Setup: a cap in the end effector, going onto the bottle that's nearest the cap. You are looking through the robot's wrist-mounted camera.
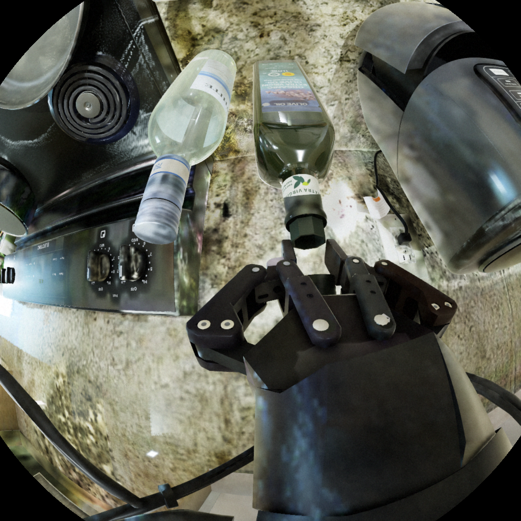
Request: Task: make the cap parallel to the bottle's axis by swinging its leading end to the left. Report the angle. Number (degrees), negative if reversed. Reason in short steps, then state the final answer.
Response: Leading end at (313, 277)
10 mm back along its center line: (314, 291)
If it were straight, that would be at (314, 291)
The difference has a component of 0.5 px to the left
At about 1.41 px/mm, that's 0.5 / 1.41 = 0.4 mm
Its tail end leans asin(0.4 / 10) = 2° that way, so its leading end points to the right
Final answer: 2

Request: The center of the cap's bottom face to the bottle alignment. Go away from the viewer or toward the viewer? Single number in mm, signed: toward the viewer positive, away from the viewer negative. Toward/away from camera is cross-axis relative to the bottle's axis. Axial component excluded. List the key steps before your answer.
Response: Leading end at (313, 277), bottle at (308, 242)
Gap along the axis ≈ 22.8 mm
Pushed straight on, it lands at (310, 248)
Its miss has a component of 6.9 px away from the viewer
Scale that way ≈ 0.58 px/mm
Offset = 6.9 / 0.58 = 11.9 mm
Final answer: 11.9

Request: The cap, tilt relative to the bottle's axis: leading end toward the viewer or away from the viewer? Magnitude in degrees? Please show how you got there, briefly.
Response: If it were straight, the cap would be seen about 74° from end-on
It's seen about 81° from end-on
Its tail end leans 81 - 74 = 7° away from the viewer, so its leading end points toward the viewer
Final answer: Toward, 7 degrees
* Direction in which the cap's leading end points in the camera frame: [-0.03, -0.97, 0.24]
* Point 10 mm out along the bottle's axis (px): (310, 255)
